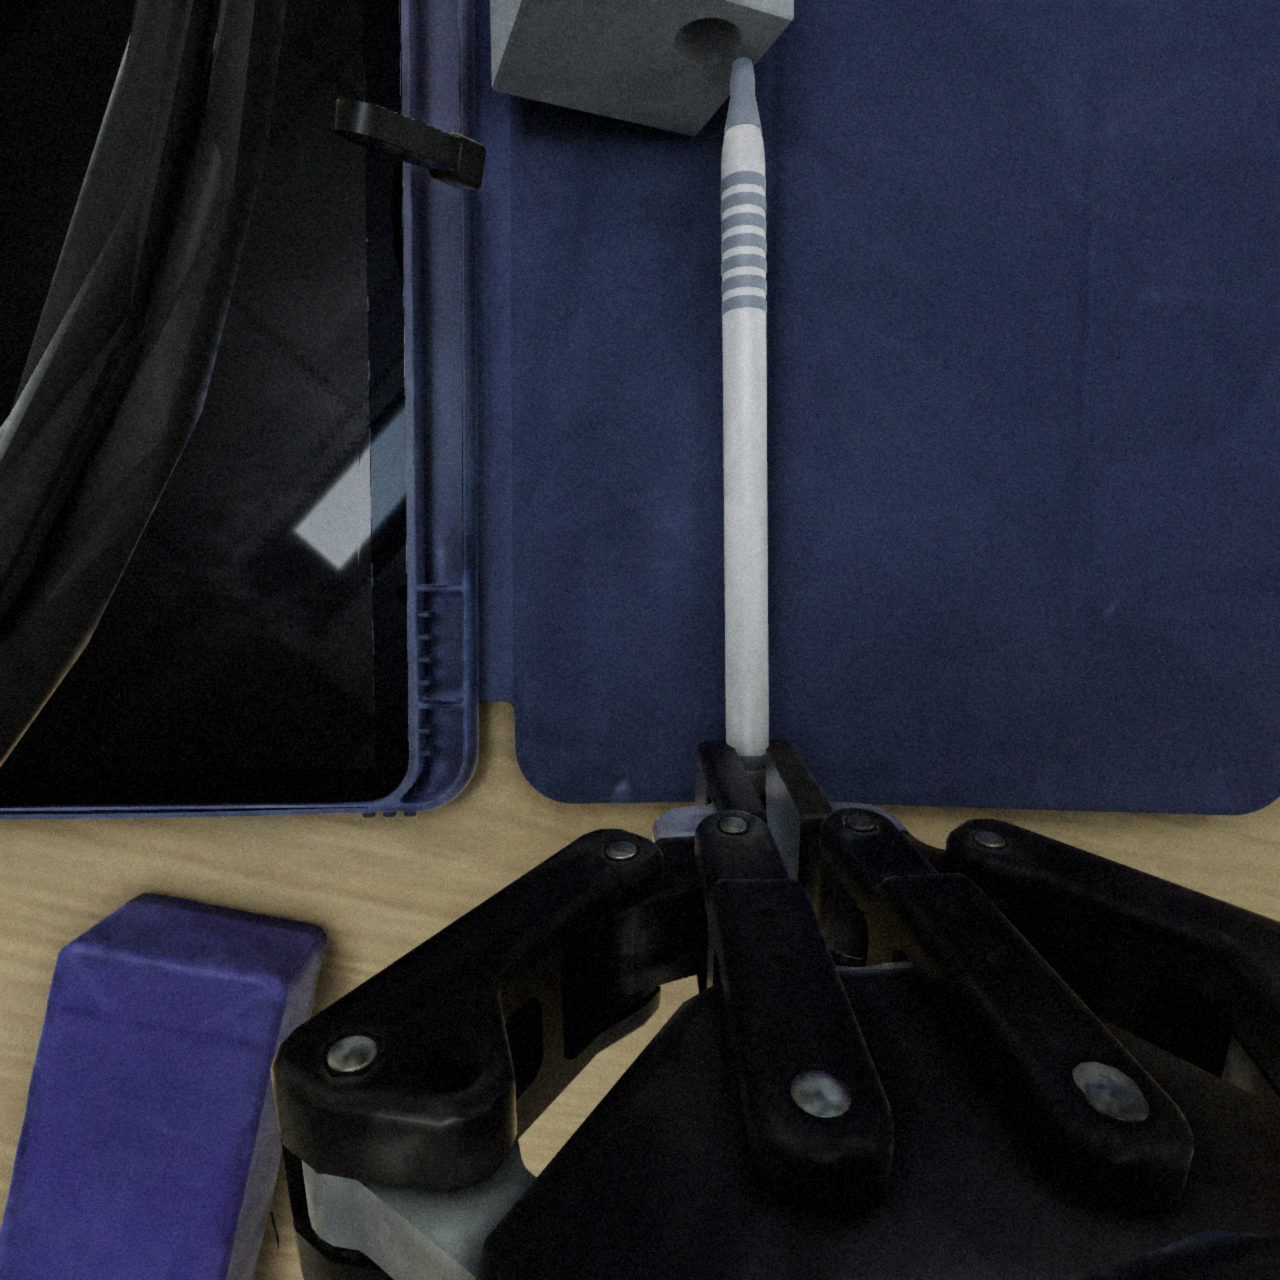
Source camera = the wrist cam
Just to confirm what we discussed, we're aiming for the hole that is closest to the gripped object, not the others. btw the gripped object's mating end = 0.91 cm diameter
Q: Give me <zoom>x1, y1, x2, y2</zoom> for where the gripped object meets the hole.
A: <zoom>620, 0, 890, 270</zoom>
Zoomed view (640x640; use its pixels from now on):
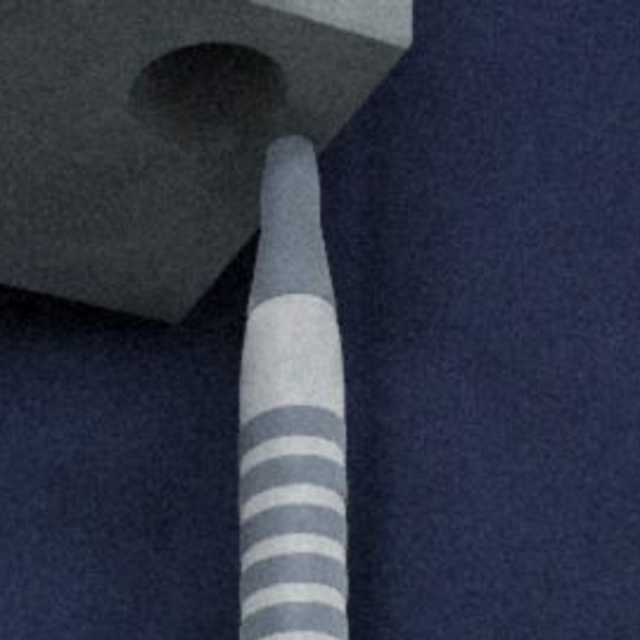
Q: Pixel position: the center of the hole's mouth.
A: (208, 101)
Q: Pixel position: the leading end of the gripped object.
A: (289, 143)
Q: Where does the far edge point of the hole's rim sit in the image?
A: (209, 154)
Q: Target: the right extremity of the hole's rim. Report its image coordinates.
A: (291, 94)
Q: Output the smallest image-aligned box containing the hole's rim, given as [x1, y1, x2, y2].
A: [126, 42, 290, 154]
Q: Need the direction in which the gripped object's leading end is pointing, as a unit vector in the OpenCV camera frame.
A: [-0.02, -1.00, -0.04]
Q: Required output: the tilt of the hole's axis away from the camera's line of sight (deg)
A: 57 degrees
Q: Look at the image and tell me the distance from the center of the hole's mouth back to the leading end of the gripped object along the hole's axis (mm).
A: 2.0 mm
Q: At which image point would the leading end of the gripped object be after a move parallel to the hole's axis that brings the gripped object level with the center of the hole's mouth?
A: (289, 118)
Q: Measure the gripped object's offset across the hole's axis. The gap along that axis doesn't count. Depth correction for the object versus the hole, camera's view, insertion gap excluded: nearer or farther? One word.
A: nearer
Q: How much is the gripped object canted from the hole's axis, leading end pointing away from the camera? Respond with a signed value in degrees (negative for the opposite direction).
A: 2
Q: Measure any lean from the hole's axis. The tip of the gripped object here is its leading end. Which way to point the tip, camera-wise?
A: Toward the camera.
